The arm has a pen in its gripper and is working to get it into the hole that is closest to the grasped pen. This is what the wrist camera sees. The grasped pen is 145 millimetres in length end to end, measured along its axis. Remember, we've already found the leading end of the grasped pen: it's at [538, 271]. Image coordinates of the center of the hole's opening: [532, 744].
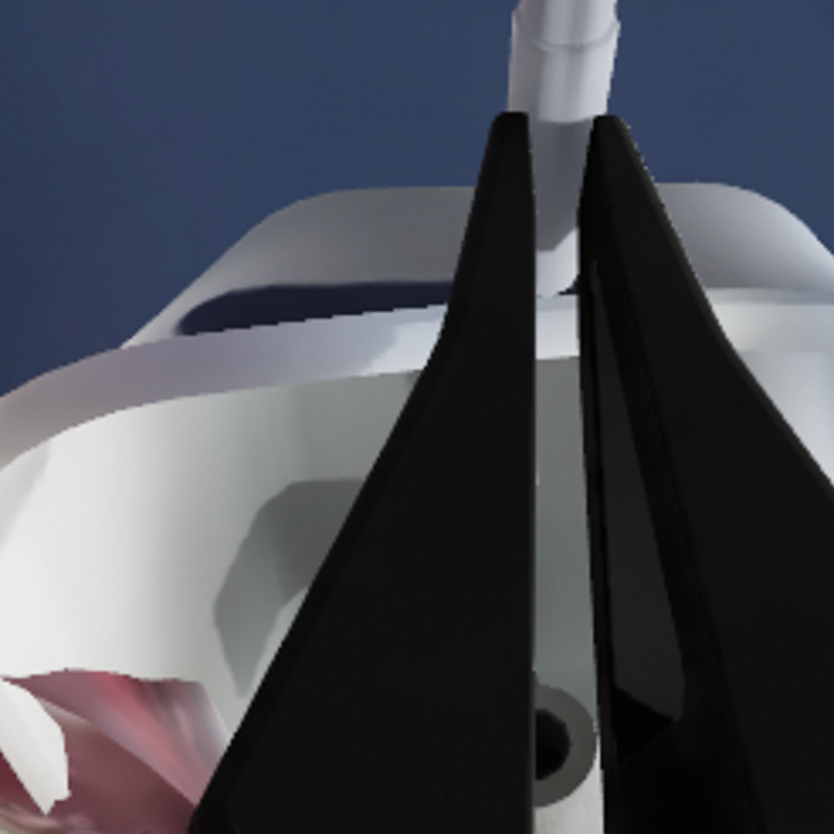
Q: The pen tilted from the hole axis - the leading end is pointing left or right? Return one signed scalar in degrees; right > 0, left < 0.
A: -7
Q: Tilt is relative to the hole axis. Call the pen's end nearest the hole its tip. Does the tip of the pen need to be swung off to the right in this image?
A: Yes.
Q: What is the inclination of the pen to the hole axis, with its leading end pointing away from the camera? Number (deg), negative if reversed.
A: +14
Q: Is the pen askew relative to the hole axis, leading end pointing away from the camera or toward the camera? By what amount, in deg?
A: Away, 14°
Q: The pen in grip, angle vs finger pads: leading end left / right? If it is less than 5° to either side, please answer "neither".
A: neither
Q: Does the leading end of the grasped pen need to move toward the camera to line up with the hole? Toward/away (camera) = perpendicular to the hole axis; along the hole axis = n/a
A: No
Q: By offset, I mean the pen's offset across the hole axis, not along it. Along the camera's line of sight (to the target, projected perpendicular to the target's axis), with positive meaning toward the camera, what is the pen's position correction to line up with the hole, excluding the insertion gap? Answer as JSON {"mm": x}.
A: {"mm": -3.0}
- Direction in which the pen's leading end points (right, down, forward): [-0.06, 0.66, 0.75]
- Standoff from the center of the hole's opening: 10.92 cm
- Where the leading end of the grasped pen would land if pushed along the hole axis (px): [598, 749]
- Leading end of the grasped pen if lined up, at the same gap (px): [446, 269]
